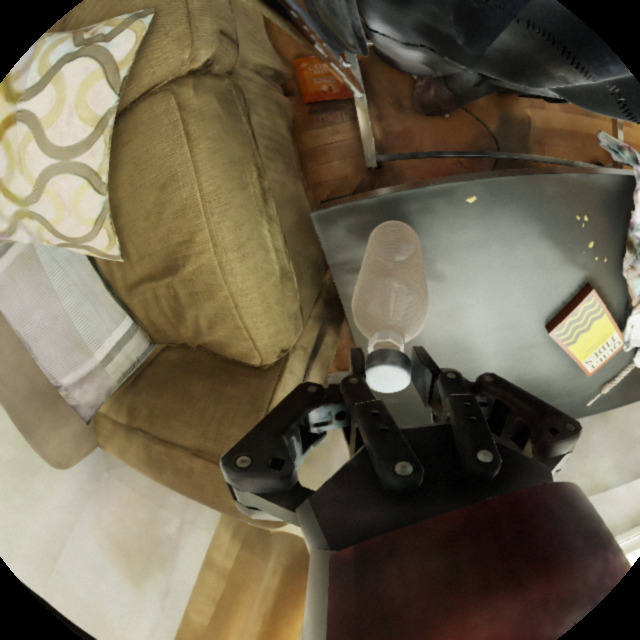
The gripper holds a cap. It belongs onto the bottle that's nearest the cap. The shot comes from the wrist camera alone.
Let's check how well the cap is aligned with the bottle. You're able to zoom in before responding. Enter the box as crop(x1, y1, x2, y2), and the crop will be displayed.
crop(330, 320, 430, 420)
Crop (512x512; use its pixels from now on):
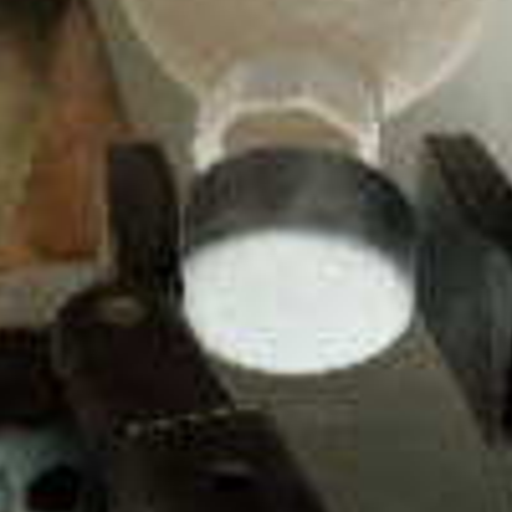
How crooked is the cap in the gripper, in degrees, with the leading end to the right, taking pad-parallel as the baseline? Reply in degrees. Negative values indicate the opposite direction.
12
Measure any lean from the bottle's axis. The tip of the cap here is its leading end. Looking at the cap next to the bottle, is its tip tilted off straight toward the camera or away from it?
Its tip is tilted off toward the camera.
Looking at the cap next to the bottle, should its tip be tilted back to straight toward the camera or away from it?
Its tip should be tilted back away from the camera.
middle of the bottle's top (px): [285, 168]
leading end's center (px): [295, 224]
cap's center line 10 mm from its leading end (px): [288, 289]
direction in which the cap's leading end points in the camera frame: [0.24, -0.67, 0.71]
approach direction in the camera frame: [0.24, -0.60, 0.76]
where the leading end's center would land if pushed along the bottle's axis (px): [300, 168]
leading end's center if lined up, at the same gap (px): [279, 223]
